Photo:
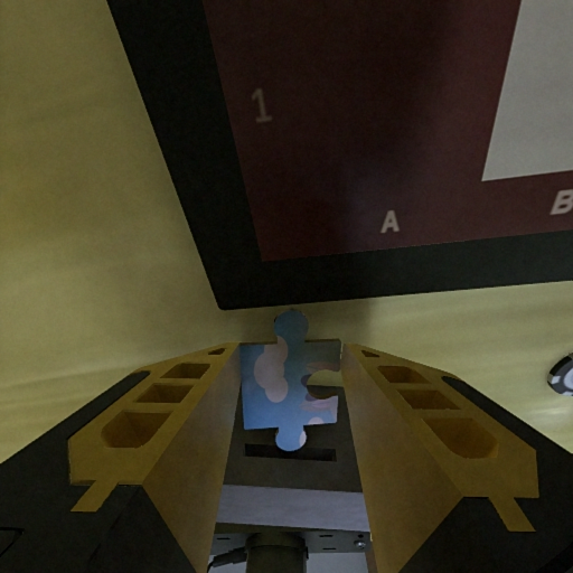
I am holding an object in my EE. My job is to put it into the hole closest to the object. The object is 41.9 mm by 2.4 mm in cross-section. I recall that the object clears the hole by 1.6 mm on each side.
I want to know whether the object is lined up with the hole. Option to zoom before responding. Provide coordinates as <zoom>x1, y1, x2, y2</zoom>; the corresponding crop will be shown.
<zoom>180, 280, 440, 540</zoom>
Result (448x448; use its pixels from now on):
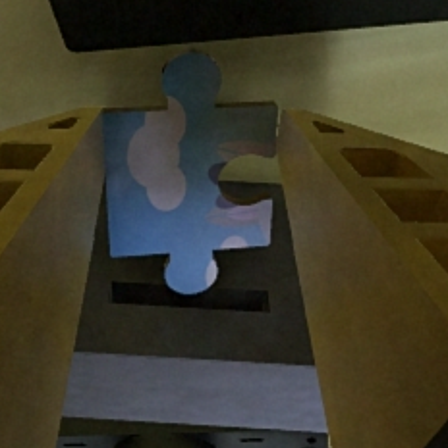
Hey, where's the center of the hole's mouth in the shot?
(189, 296)
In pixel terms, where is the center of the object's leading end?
(190, 289)
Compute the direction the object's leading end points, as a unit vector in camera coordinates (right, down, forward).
[0.00, 0.97, 0.26]
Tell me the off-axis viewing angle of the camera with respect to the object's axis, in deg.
39.9
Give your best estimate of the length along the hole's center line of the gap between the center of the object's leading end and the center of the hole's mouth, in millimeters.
4.7
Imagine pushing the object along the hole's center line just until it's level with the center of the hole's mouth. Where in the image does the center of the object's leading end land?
(189, 298)
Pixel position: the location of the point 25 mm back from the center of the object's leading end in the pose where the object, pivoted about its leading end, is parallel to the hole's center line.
(196, 234)
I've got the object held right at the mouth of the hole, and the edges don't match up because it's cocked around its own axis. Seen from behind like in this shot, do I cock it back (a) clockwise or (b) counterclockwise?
a
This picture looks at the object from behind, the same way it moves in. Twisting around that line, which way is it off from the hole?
Counterclockwise.
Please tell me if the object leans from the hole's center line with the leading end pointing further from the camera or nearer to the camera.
Nearer
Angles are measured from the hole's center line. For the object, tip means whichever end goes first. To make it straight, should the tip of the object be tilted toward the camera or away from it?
The tip should be tilted 13.5° away from the camera.
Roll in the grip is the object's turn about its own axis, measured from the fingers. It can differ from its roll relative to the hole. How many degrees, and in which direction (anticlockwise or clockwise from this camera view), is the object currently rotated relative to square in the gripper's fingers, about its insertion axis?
5.4°, anticlockwise
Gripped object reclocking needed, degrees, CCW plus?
-5.4°
